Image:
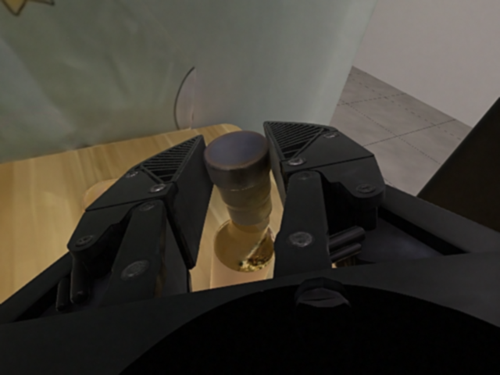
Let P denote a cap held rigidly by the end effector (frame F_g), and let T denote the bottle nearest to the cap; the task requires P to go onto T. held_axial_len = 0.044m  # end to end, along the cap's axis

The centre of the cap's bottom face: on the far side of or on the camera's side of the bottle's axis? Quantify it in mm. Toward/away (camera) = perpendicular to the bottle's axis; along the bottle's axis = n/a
2.3 mm to the camera's side
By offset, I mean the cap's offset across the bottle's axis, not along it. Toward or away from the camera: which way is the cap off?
Toward the camera
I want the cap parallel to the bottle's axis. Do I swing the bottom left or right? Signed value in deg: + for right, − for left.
-18
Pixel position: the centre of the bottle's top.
[250, 217]
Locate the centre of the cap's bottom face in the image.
[250, 208]
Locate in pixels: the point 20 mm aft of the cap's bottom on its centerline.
[243, 184]
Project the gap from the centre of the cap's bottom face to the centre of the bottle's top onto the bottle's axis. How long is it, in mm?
10.3 mm
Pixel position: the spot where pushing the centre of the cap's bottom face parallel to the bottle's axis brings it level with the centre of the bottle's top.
[248, 219]
